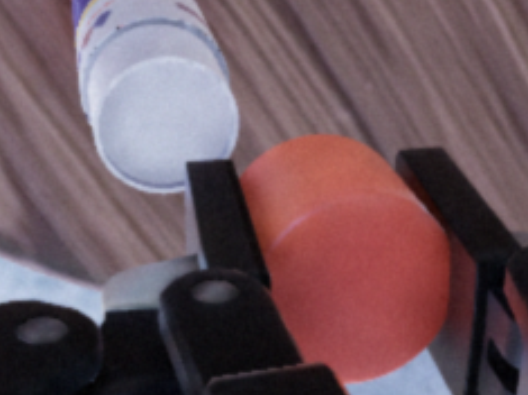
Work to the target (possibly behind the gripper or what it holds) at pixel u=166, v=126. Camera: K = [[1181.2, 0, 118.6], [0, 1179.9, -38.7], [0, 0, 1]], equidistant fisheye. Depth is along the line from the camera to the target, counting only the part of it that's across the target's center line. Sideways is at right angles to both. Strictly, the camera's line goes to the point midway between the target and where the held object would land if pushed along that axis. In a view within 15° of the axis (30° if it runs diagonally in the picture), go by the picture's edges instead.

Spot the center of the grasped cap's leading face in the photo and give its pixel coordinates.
x=315, y=222
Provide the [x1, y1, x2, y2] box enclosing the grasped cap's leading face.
[222, 133, 404, 307]
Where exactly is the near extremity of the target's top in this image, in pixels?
x=139, y=62
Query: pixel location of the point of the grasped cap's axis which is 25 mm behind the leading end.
x=356, y=292
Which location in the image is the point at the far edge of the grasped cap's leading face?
x=344, y=299
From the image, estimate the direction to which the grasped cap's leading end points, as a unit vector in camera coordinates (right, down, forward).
[-0.05, -0.14, 0.99]
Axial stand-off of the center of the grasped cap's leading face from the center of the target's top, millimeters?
28.2 mm
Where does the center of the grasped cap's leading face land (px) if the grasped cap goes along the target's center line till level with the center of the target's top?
x=278, y=151
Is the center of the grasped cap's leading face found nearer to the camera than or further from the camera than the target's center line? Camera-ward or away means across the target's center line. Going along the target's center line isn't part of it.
further
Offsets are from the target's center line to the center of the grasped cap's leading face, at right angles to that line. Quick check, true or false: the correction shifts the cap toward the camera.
True
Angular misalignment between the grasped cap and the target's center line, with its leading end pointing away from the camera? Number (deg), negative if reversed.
4.4
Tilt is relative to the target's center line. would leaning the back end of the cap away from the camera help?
yes
